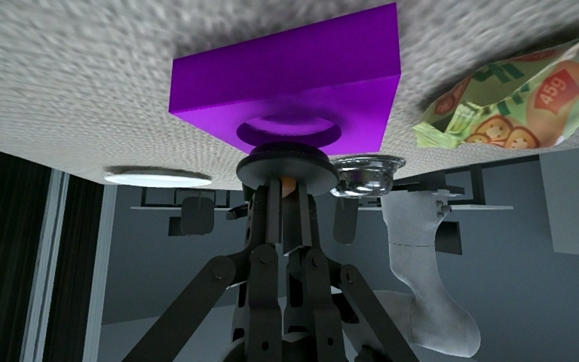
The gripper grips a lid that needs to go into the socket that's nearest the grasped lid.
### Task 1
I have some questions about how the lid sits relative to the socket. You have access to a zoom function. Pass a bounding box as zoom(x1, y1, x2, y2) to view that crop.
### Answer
zoom(200, 50, 380, 230)
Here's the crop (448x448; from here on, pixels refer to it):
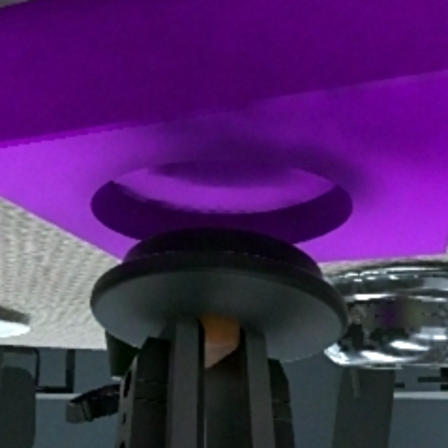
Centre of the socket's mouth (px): (221, 216)
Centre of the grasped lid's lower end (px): (222, 278)
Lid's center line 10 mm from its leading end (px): (219, 317)
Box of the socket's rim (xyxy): [90, 160, 351, 251]
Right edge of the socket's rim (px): (349, 217)
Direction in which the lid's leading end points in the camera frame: [0.07, -0.93, 0.36]
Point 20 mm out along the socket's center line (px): (221, 296)
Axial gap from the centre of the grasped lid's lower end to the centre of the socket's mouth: 15.5 mm
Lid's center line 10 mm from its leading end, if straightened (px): (221, 319)
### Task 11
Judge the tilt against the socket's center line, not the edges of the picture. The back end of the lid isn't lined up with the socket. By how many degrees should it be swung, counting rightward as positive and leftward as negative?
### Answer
+4°
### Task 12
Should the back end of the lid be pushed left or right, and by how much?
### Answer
Right, 4°
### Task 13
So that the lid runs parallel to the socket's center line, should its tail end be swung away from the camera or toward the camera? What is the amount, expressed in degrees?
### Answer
13° away
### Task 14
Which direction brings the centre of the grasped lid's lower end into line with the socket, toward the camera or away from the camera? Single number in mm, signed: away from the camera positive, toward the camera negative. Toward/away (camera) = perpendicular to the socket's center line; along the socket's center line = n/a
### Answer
-0.8
